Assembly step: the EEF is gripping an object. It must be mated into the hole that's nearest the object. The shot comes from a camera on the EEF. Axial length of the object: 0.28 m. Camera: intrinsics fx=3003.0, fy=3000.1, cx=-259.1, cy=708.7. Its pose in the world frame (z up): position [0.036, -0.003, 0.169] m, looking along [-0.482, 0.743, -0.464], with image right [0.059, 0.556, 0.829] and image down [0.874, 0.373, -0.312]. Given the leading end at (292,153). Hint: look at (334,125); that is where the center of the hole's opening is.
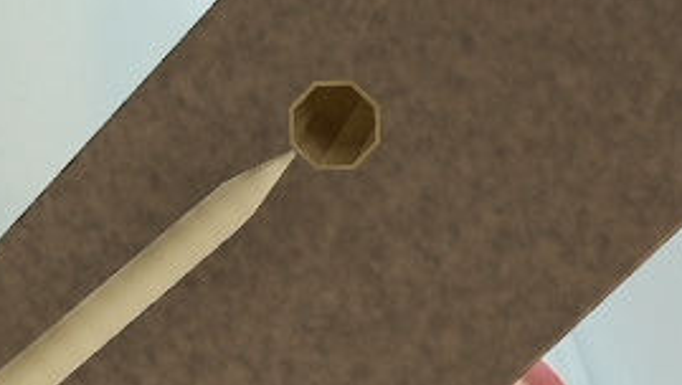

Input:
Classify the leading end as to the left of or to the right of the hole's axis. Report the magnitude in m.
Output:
0.0017 m left

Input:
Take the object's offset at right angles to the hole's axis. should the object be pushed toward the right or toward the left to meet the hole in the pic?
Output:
toward the right

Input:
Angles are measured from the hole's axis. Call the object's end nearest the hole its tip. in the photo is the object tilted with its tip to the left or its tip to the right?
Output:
right

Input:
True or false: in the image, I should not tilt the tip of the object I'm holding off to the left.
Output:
False

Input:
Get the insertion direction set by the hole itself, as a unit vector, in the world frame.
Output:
[-0.75, 0.66, 0.00]

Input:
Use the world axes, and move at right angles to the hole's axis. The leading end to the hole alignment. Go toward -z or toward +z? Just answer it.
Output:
+z

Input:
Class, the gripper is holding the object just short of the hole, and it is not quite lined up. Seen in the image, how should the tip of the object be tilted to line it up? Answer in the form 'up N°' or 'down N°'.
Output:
down 11°

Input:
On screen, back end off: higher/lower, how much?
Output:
Lower, 11°

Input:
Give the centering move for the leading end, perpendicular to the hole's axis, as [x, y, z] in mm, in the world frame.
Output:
[1.0, 1.1, 1.2]

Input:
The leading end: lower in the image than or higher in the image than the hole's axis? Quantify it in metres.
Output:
0.0008 m higher
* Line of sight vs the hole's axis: 16°
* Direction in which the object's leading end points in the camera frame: [0.58, -0.51, 0.63]
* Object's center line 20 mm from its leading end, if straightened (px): (255,207)
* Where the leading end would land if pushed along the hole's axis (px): (317,116)
